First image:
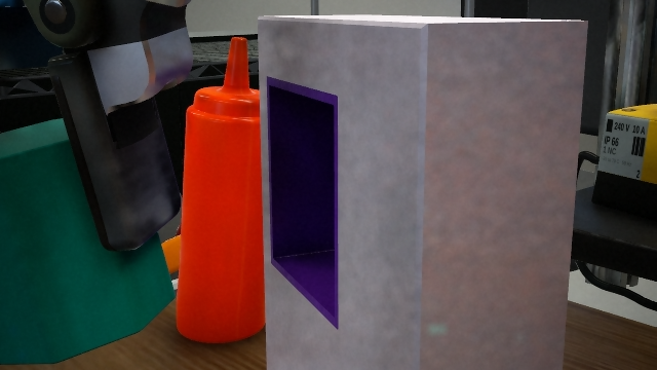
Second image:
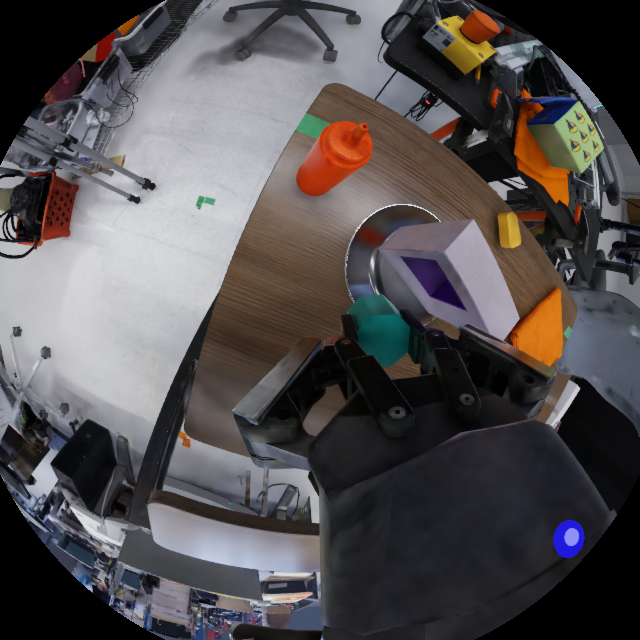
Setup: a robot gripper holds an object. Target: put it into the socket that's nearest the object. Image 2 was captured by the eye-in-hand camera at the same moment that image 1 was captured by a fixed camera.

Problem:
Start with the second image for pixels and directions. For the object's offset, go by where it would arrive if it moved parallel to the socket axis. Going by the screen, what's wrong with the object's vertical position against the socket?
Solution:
It's high
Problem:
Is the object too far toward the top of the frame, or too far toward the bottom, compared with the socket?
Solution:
Too far toward the top
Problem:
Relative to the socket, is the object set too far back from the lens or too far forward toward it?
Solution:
Too far forward toward the lens, 2.3 mm.
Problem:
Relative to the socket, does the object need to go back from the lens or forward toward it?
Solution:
Back from the lens, 2.3 mm.
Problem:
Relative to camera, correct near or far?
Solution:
Far
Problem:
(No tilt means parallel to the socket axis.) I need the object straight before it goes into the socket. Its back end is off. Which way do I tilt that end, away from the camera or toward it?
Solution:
Toward the camera.
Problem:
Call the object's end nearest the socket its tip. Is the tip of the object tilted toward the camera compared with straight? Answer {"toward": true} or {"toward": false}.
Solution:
{"toward": true}
